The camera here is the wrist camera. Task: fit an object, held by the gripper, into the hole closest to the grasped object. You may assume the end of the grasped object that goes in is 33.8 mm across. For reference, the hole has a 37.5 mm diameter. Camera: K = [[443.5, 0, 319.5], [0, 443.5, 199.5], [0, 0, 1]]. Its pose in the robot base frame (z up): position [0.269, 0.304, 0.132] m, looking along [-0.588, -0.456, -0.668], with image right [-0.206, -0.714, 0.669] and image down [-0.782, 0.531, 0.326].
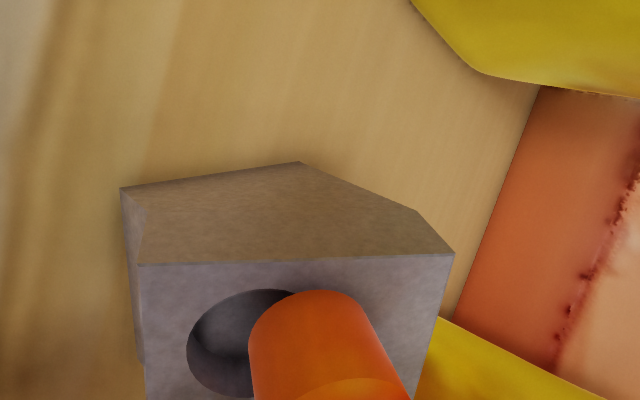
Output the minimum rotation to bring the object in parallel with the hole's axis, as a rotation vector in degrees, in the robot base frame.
[0, 0, 0]
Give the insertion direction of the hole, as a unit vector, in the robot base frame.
[-0.12, -0.46, -0.88]
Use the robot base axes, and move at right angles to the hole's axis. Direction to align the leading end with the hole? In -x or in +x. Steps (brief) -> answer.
Move right ≈ -13.5 mm, along [-0.11, -0.87, 0.47]
Move away from the camera ≈ -1.9 mm, along [-0.99, 0.16, 0.05]
x: -13.5 × -0.11 + -1.9 × -0.99 = 3.4 mm
Answer: +x
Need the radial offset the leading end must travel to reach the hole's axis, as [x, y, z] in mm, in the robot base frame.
[3.4, 11.5, -6.5]
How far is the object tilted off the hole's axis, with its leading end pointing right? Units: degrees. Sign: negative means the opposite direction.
0
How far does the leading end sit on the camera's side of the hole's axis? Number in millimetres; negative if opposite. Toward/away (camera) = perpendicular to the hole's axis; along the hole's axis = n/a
-1.9
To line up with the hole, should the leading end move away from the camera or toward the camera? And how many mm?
1.9 mm toward
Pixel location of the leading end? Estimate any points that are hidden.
[309, 339]
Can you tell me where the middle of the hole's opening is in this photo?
[258, 346]
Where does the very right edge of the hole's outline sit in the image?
[327, 327]
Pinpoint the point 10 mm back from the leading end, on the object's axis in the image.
[318, 367]
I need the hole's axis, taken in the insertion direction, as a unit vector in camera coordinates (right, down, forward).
[-0.23, -0.44, 0.87]
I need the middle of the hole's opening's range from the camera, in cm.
12.4 cm
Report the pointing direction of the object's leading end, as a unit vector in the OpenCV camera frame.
[-0.23, -0.44, 0.87]
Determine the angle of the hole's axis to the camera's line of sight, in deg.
45
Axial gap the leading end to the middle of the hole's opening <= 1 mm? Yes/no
yes
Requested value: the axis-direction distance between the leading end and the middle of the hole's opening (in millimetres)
0.3
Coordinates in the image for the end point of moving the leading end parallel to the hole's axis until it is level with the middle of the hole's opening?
[309, 338]
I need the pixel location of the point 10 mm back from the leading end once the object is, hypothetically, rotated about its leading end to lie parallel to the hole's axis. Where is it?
[318, 367]
